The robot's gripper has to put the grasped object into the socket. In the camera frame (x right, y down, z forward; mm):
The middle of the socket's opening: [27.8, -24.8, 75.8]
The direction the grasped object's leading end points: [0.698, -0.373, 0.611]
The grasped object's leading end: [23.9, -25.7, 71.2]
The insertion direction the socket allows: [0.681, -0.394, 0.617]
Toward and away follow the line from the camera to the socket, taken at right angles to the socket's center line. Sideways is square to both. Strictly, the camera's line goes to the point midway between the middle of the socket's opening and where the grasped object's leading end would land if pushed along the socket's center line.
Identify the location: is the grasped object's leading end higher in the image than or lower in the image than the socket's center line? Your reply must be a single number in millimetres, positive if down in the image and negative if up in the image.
-3.0
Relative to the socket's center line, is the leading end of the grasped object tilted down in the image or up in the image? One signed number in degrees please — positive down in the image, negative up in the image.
+1
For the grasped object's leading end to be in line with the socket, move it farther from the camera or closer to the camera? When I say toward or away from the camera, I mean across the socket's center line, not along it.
Farther
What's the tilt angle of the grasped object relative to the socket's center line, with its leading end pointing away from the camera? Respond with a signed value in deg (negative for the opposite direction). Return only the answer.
-1
